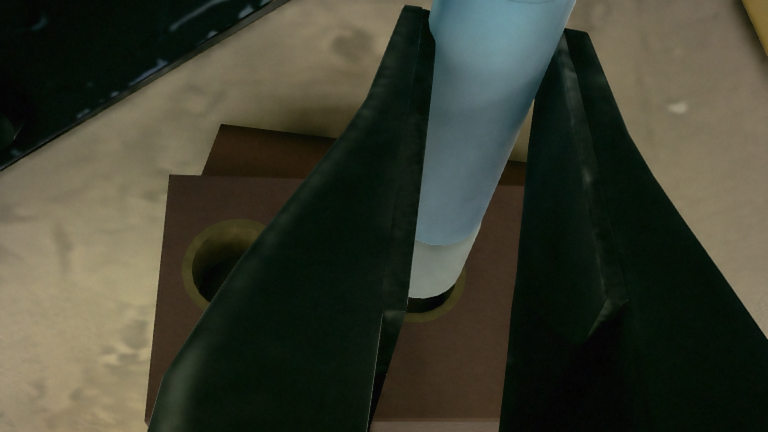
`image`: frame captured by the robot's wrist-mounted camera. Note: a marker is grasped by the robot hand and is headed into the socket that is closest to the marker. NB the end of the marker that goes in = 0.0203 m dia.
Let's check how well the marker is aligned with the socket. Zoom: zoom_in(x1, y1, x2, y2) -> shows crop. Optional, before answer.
zoom_in(120, 12, 540, 432)
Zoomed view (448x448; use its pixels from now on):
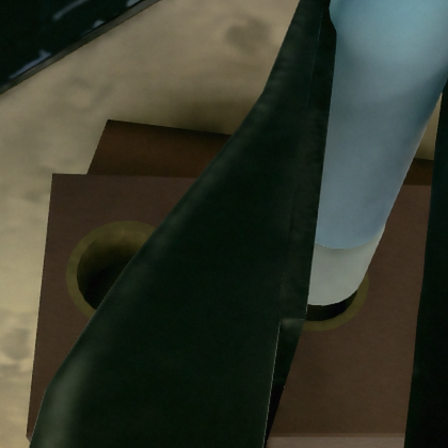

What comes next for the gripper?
Swing the marker's back end 5 degrees toward the viewer, pivoting on its leading end. Shift the marker 10.2 mm away from the viewer. Then slide it straight in.

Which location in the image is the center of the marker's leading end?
[316, 265]

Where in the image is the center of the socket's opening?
[312, 276]

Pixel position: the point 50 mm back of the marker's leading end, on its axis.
[361, 128]

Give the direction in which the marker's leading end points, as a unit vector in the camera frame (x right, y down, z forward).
[-0.12, 0.51, 0.85]

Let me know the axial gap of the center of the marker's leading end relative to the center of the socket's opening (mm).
29.3 mm

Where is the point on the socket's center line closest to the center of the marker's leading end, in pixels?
[331, 226]

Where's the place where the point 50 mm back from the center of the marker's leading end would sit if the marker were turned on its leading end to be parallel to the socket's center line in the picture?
[359, 148]

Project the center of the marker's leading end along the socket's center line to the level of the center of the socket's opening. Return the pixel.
[299, 312]
